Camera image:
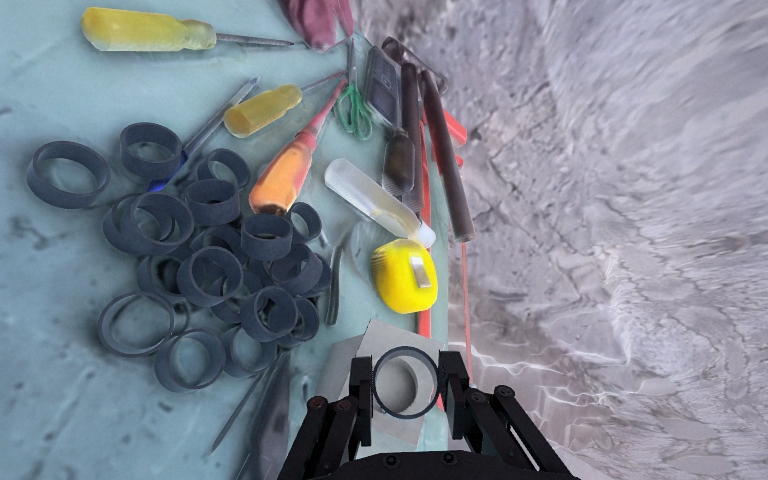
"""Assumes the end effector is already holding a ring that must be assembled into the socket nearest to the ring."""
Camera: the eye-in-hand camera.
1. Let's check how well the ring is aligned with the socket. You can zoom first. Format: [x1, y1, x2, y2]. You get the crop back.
[280, 280, 480, 480]
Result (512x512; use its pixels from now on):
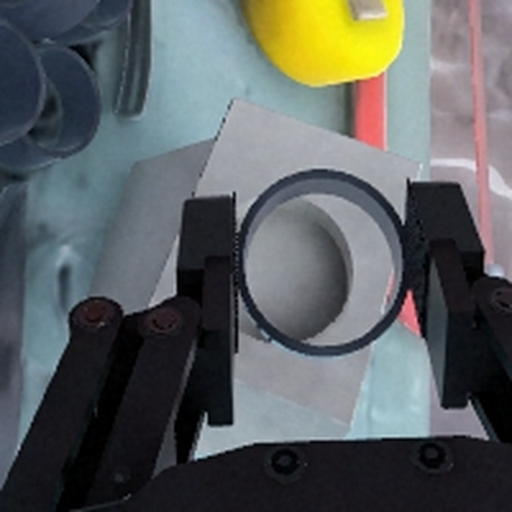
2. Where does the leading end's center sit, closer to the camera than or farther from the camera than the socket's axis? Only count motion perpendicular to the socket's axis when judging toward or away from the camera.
closer
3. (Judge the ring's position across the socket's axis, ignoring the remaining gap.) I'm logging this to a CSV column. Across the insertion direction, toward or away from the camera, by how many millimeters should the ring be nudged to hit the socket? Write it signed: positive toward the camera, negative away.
-11
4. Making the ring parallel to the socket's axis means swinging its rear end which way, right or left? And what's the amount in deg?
1° right
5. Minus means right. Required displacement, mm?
8 mm
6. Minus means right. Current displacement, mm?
-8 mm
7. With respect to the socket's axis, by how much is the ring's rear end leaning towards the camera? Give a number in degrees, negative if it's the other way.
11
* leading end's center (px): (319, 269)
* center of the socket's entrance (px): (280, 265)
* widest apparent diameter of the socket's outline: 151 px
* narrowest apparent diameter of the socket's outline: 144 px
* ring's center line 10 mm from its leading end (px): (321, 262)
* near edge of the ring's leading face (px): (293, 355)
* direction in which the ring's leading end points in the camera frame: [0.01, 0.45, 0.89]
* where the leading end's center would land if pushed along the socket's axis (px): (297, 328)
